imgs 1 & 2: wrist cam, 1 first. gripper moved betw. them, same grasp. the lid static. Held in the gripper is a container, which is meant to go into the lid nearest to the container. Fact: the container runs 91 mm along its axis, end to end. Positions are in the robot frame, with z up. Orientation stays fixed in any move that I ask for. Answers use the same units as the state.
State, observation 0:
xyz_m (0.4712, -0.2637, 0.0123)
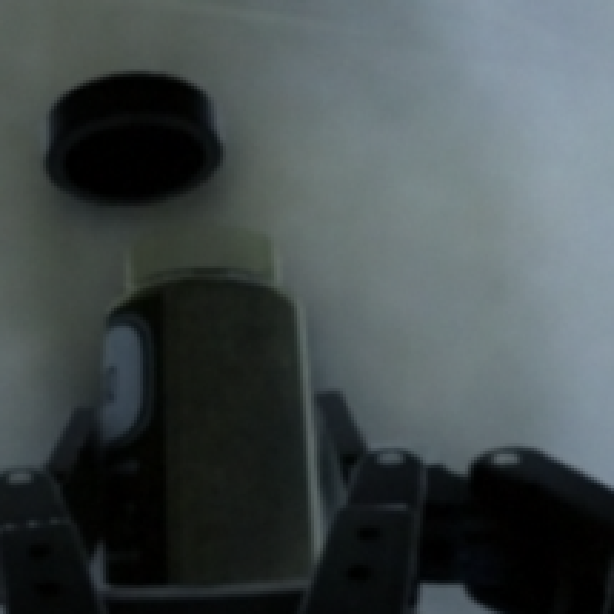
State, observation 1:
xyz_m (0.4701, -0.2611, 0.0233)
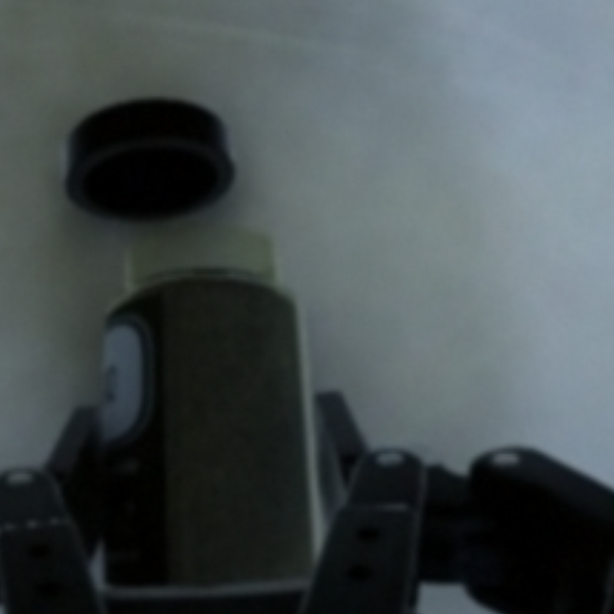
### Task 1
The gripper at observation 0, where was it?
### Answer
(0.4712, -0.2637, 0.0123)

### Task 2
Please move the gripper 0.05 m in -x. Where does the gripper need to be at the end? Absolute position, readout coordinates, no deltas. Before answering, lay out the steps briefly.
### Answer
Now at (0.4701, -0.2611, 0.0233)
Move by (-0.0500, 0.0000, 0.0000)
x: 0.4701 - 0.0500 = 0.4201
y: -0.2611 + 0.0000 = -0.2611
z: 0.0233 + 0.0000 = 0.0233
So: (0.4201, -0.2611, 0.0233)
